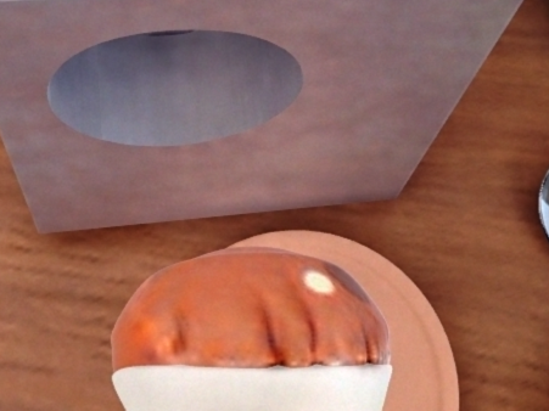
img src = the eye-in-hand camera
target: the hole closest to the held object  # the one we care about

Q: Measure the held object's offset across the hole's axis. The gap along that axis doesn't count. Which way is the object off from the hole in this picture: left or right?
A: right
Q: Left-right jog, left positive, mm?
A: 10 mm
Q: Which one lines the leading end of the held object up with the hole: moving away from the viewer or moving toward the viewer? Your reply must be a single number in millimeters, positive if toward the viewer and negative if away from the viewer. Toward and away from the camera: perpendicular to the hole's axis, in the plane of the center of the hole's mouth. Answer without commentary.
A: 5
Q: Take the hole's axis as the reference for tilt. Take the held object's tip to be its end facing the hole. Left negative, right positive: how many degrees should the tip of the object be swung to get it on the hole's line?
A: -4.6°
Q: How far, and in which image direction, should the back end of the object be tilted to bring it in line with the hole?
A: 4.6° to the right
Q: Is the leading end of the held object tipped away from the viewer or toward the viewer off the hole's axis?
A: Toward
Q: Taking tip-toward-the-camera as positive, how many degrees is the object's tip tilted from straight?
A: 1.7 degrees
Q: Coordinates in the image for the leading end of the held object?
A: [246, 253]
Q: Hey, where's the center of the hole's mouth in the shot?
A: [177, 93]
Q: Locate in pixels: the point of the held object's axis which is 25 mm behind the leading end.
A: [253, 395]
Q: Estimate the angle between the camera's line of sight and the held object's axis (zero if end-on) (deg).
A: 75.4°
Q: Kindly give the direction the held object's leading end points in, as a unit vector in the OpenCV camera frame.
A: [-0.06, -0.89, 0.45]
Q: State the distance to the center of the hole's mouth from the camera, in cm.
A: 17.8 cm
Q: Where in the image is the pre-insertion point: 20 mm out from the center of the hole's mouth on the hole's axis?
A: [186, 188]
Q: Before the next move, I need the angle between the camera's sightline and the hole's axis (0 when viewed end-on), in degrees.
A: 63.2°
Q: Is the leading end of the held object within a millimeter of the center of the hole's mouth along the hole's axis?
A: No
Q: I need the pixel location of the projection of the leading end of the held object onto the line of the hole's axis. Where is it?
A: [193, 252]
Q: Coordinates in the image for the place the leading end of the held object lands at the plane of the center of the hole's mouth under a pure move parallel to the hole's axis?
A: [226, 98]
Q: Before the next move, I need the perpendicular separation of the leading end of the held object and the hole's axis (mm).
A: 11 mm
